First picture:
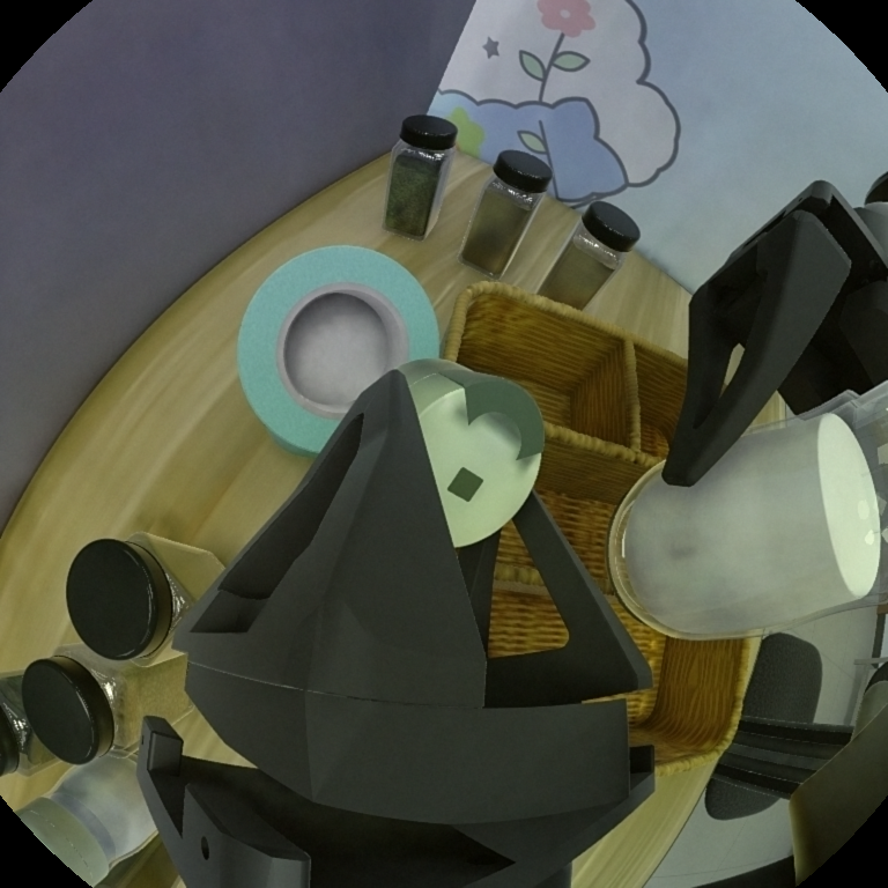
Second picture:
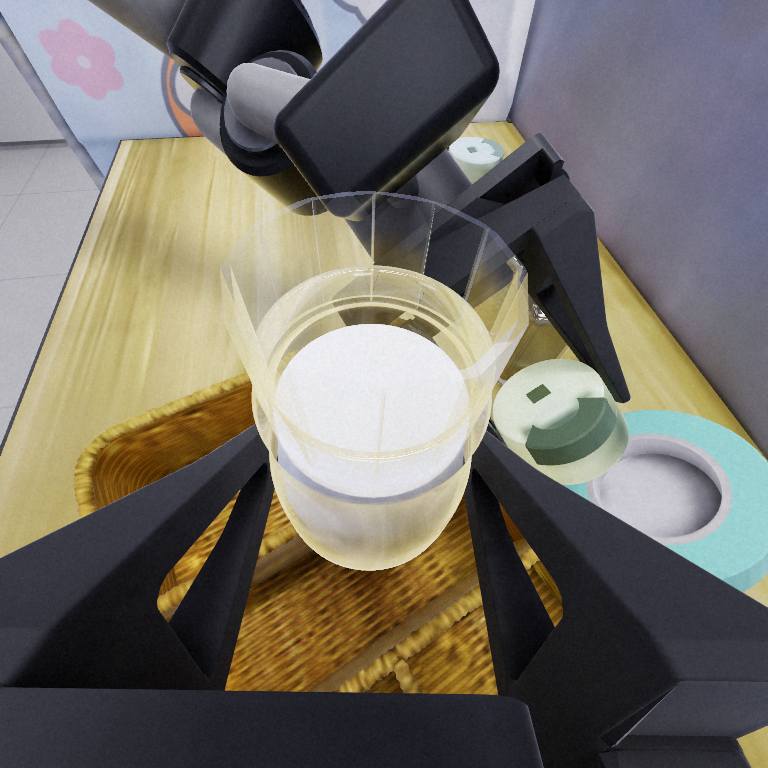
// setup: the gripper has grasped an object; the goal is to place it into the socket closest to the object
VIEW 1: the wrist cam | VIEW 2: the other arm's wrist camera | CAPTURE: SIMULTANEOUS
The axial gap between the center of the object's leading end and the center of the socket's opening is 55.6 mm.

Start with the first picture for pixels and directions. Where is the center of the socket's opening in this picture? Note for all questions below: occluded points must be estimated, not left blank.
(345, 351)
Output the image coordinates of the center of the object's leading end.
(426, 436)
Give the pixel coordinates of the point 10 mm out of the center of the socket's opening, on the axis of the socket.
(352, 353)
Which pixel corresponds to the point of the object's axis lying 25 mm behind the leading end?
(466, 467)
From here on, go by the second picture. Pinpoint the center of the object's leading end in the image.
(565, 435)
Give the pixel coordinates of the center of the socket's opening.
(650, 484)
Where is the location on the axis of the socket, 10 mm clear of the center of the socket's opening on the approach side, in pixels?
(647, 475)
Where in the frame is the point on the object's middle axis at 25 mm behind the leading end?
(545, 404)
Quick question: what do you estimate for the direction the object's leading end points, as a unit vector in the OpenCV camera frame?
[0.59, 0.62, 0.52]
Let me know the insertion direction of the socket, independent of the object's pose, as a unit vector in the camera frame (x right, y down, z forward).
[0.59, 0.58, 0.56]
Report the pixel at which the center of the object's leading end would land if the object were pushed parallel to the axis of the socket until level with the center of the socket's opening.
(595, 485)
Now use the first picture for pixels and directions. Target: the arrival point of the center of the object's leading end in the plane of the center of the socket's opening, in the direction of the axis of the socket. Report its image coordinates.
(368, 402)
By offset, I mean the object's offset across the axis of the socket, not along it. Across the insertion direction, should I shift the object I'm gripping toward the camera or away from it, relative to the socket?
I should shift it toward the camera.
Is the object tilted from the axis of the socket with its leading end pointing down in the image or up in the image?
up
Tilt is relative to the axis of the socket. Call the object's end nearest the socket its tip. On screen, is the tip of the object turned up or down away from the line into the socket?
up
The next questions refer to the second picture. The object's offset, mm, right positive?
-24.0 mm
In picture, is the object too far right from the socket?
No
